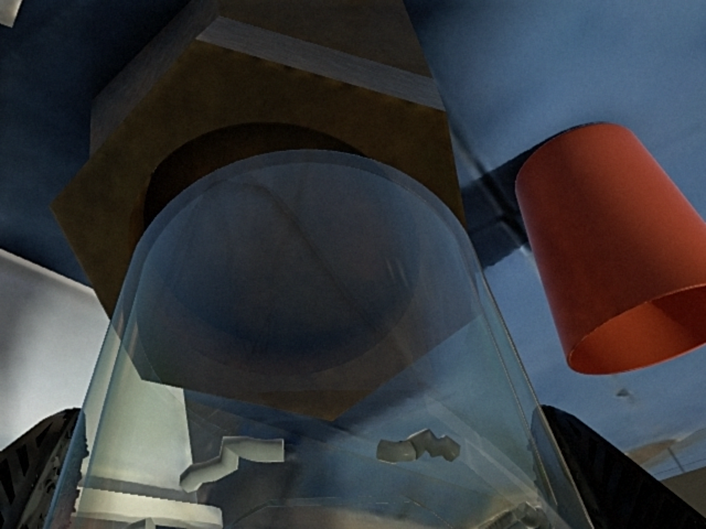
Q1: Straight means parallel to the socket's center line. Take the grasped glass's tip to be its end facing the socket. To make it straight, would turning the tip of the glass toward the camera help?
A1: Yes

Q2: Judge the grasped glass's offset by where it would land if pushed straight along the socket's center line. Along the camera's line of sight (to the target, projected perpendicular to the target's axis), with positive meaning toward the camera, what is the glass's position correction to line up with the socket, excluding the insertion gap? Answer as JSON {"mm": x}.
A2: {"mm": -11.9}

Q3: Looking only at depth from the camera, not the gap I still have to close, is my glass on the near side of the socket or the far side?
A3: It's on the near side.

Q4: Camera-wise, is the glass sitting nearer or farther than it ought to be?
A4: nearer

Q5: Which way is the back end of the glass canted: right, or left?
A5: It's canted right.

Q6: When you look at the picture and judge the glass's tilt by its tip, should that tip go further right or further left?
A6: The tip should go further right.

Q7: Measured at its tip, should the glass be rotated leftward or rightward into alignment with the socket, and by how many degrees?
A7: Rightward, 6°

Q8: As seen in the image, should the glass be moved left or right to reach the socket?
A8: Left

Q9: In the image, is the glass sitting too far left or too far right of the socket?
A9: Right
